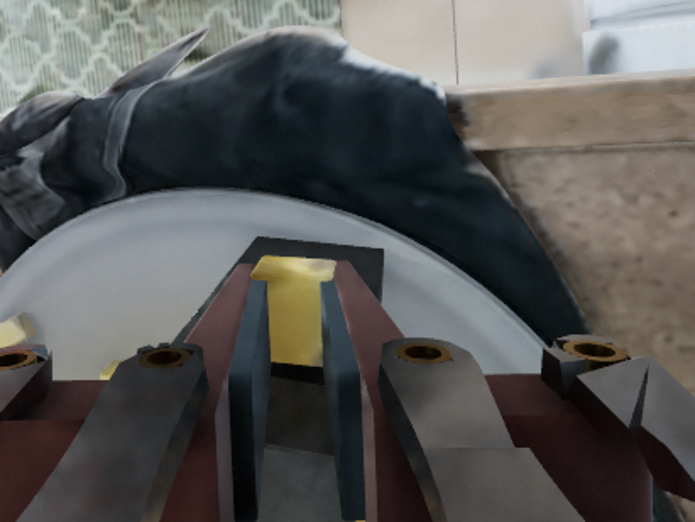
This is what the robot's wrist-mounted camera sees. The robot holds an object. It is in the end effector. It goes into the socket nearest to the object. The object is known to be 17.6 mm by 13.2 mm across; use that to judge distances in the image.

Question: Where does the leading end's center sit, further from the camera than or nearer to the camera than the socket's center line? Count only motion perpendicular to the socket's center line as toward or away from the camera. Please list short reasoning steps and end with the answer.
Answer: Leading end at (294, 350), socket at (295, 359)
Gap along the axis ≈ 8.5 mm
Pushed straight in, it lands at (293, 385)
Its miss has a component of 25.8 px nearer to the camera
Scale that way ≈ 2.36 px/mm
Offset = 25.8 / 2.36 = 10.9 mm
Answer: Nearer
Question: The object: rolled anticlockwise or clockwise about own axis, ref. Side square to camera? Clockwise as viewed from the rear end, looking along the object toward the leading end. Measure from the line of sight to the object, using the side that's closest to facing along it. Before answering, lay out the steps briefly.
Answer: Across its leading end, its midline runs from (256, 346) to (334, 354)
Square to the camera, that would run from (255, 349) to (334, 351)
So it's rolled about 9° clockwise
Answer: Clockwise
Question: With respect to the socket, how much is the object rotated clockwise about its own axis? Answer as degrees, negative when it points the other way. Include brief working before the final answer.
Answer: Across its leading end, its midline runs from (256, 346) to (334, 354)
Matched to the socket, that would run from (256, 346) to (334, 355)
So it's rolled about 2° anticlockwise
Answer: -2
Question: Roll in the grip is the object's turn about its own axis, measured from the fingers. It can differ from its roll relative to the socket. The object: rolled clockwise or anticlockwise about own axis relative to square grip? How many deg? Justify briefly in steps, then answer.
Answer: Across its leading end, its midline runs from (256, 346) to (334, 354)
Square in the fingers, that would run from (255, 350) to (334, 351)
So it's rolled about 10° clockwise
Answer: Clockwise, 10 degrees
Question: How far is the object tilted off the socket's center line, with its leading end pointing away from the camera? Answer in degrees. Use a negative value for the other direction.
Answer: -1
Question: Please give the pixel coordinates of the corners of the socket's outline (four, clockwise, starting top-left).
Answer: (260, 336), (344, 348), (336, 387), (241, 372)
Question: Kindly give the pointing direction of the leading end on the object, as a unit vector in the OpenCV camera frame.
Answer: [0.02, 0.99, 0.14]
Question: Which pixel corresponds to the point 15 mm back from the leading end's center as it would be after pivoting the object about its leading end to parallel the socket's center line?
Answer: (296, 287)
